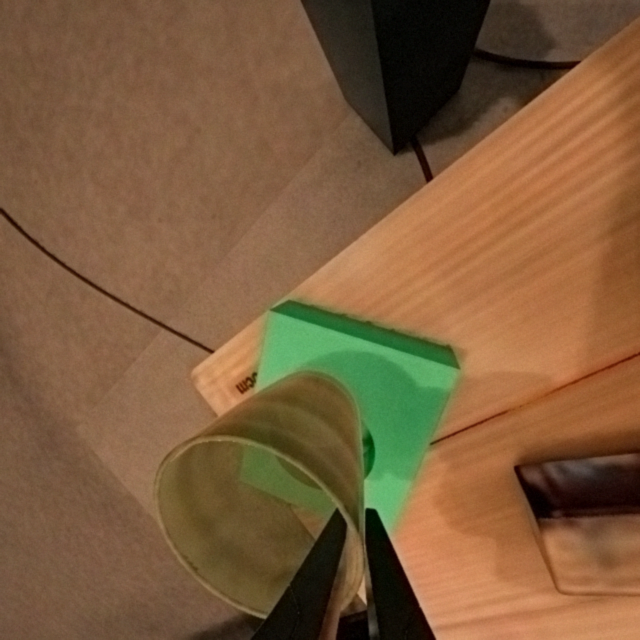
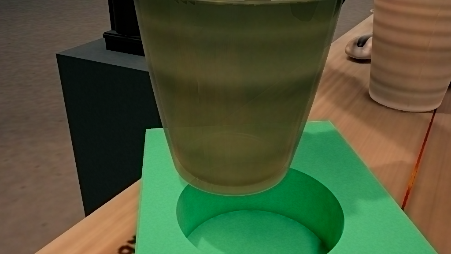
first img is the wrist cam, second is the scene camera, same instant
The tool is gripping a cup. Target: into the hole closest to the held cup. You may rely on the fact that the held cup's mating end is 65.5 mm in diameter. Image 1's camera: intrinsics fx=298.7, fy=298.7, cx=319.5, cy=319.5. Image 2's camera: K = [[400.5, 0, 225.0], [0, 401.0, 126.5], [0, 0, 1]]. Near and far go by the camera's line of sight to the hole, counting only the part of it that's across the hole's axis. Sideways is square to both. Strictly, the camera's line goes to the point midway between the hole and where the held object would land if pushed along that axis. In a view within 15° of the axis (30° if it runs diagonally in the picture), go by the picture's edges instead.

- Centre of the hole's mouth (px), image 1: (319, 445)
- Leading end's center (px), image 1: (315, 409)
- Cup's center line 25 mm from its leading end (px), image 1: (301, 435)
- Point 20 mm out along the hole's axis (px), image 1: (310, 467)
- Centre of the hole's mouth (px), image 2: (259, 206)
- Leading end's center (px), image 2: (231, 163)
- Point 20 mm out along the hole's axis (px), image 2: (262, 166)
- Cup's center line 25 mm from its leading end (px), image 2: (233, 116)
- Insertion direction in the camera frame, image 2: [-0.02, 0.89, 0.46]
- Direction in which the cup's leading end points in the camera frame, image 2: [-0.02, 0.89, 0.46]
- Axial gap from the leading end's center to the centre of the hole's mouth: 4.7 mm
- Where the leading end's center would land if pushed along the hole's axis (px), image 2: (231, 171)
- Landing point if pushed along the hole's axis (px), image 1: (317, 405)
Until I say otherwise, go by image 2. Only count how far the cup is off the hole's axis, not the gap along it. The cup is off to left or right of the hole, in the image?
Left
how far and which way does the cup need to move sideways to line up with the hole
13.4 mm right
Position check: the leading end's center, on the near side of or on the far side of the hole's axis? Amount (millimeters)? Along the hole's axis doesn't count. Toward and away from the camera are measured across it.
25.2 mm to the far side
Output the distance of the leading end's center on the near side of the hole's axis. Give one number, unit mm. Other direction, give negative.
-25.2
